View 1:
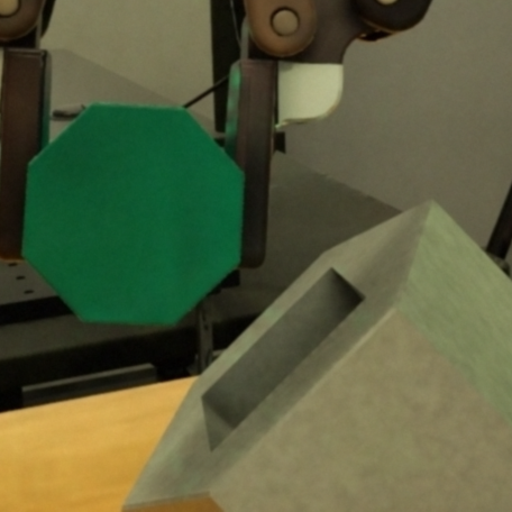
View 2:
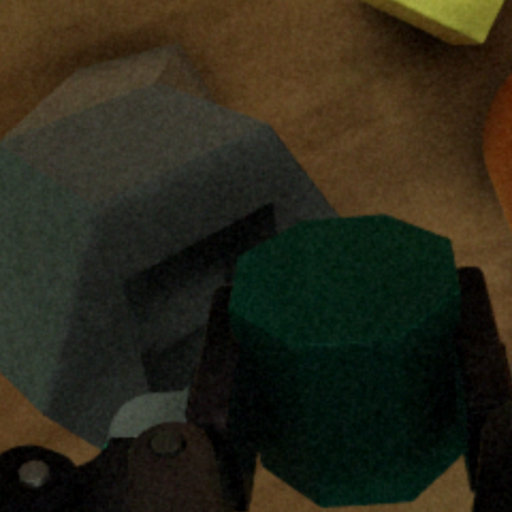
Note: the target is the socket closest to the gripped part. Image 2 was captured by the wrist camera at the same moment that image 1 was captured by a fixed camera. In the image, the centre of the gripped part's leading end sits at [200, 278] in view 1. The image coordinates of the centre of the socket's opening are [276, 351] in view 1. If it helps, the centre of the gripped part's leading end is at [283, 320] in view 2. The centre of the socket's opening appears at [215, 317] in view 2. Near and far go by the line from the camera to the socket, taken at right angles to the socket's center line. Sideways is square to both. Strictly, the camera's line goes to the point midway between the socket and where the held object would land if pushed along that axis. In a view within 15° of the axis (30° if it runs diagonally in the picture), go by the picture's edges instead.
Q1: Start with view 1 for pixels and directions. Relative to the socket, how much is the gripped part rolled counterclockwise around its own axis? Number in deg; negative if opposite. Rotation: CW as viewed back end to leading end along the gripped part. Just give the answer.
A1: 1
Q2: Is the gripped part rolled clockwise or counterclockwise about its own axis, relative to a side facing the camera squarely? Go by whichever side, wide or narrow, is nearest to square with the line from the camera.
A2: clockwise
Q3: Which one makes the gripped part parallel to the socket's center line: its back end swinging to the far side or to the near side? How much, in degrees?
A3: 1° to the far side
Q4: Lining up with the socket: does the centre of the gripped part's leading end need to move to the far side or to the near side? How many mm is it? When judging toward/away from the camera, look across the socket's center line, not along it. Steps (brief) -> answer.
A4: View 1: leading end at [200, 278], socket at [276, 351]
View 2: leading end at [283, 320], socket at [215, 317]
Let g be the gap along the axis, d the offset away from view 1's camera, and s the offset to the right in view 1
s ≈ -0.7 mm
In view 1 it looks 19.5 mm out along the axis: 0.97 g + 0.22 d = 19.5
In view 2 it looks -6.3 mm across the axis (down is positive): 0.55 d + 0.84 s = -6.3
Solving: g = 22.5 mm, d = -10.4 mm
=> 10.4 mm to the far side
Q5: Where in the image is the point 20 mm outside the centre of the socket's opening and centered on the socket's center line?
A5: [206, 278]
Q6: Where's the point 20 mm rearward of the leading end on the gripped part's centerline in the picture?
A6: [127, 200]
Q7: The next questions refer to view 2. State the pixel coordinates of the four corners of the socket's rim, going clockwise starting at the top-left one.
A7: [122, 281], [272, 201], [292, 345], [160, 431]
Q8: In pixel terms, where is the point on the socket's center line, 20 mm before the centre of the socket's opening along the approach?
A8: [280, 356]
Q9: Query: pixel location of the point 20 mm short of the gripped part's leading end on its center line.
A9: [360, 361]
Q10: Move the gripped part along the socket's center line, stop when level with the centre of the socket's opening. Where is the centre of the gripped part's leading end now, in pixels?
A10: [208, 278]
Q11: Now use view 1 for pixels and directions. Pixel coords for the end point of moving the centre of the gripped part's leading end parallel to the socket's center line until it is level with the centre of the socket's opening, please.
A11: [283, 362]
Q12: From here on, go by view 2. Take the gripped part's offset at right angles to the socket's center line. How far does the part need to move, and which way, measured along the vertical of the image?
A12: 6.5 mm toward the bottom
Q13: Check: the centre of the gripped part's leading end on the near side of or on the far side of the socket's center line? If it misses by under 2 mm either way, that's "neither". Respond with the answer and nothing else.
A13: near side
